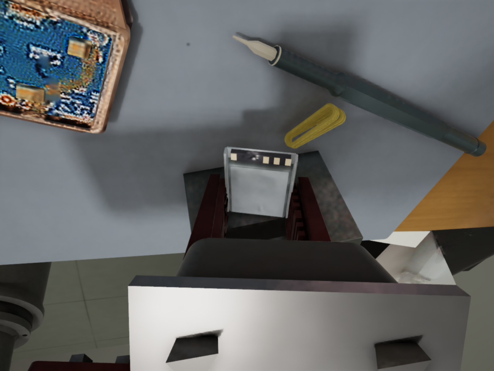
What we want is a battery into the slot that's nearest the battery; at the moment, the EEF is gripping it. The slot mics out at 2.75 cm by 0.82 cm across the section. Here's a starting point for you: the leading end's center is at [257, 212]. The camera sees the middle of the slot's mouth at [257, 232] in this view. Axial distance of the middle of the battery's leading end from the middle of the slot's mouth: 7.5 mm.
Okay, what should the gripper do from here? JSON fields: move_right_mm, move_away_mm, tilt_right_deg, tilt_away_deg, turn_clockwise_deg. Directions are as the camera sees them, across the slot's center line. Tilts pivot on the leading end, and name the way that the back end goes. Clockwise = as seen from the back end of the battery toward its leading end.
{"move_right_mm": 0.0, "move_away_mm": -3.8, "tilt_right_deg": -2, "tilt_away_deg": 0, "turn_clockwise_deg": -20}

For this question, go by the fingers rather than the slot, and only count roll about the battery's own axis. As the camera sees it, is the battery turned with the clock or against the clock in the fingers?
with

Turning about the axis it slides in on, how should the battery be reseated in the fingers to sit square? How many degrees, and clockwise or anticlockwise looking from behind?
6 degrees anticlockwise
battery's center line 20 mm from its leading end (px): [259, 177]
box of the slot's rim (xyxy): [220, 217, 294, 248]
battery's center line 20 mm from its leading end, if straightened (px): [257, 177]
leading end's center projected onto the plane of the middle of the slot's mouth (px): [257, 224]
